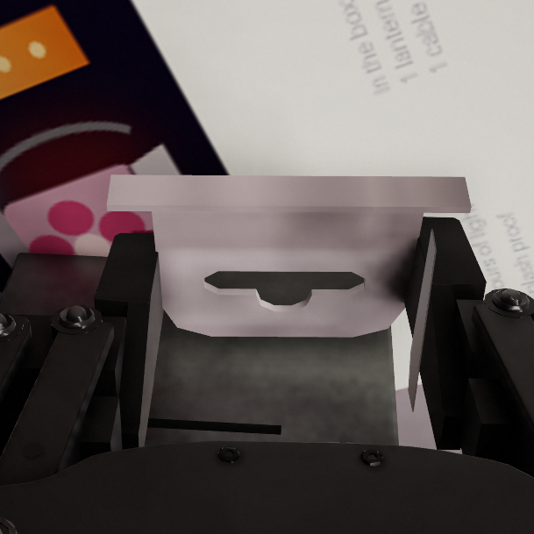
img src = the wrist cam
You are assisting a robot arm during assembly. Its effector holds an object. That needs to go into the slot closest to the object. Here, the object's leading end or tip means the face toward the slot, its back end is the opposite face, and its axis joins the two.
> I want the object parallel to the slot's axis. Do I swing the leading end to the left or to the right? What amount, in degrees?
Left, 0.5 deg
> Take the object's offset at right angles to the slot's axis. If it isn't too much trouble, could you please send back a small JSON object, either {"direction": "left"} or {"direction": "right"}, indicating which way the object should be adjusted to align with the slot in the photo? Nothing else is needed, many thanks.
{"direction": "left"}
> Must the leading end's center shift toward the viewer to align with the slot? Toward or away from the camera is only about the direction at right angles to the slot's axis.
Yes
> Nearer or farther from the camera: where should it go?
nearer
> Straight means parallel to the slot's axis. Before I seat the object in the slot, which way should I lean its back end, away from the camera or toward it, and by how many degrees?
Away from the camera, by 7.2 degrees.
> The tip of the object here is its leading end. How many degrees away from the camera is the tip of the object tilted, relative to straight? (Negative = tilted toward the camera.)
7.2°
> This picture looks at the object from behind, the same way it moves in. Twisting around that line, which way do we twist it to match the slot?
Clockwise.
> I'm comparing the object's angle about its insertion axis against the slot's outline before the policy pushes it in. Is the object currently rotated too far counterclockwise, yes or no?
Yes.
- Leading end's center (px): (282, 333)
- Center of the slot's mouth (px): (156, 423)
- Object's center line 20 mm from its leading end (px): (285, 253)
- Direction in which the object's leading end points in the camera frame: [0.00, 0.67, 0.74]
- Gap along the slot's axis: 6.8 mm
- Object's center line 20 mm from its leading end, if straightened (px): (285, 242)
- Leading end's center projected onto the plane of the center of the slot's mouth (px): (280, 361)
